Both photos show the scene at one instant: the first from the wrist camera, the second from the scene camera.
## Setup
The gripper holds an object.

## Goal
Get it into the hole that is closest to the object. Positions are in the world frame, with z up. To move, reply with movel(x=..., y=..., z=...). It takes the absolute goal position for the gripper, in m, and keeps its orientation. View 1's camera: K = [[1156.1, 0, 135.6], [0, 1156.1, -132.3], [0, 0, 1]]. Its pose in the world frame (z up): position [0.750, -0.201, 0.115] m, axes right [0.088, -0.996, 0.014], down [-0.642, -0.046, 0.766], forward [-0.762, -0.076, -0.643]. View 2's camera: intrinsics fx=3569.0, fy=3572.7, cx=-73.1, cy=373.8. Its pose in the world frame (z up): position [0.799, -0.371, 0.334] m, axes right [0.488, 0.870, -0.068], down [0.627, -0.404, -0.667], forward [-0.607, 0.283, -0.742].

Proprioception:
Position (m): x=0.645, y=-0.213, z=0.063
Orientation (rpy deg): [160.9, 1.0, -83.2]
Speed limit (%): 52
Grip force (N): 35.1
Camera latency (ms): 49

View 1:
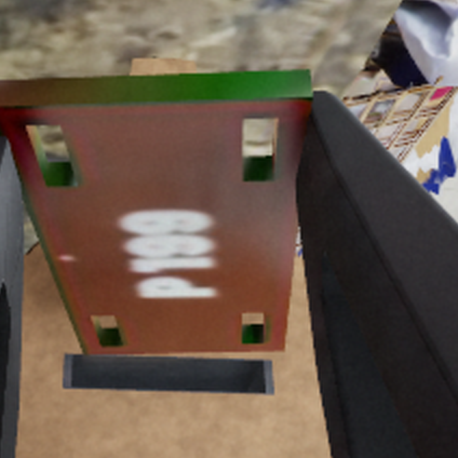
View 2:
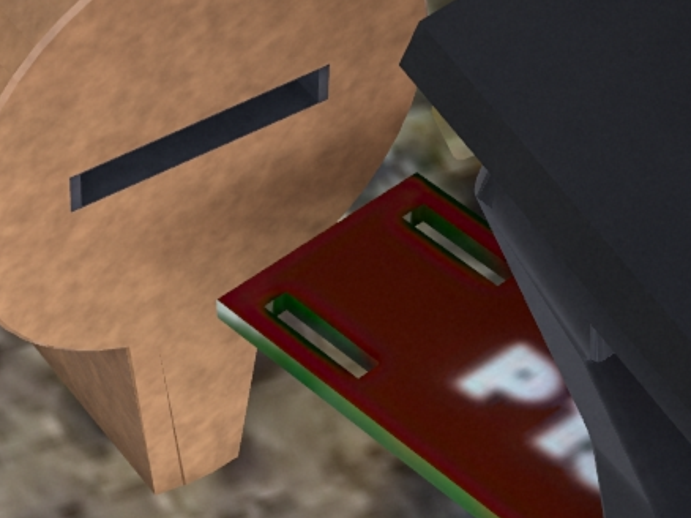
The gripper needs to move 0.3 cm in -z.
movel(x=0.645, y=-0.213, z=0.060)
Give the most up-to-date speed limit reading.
52%
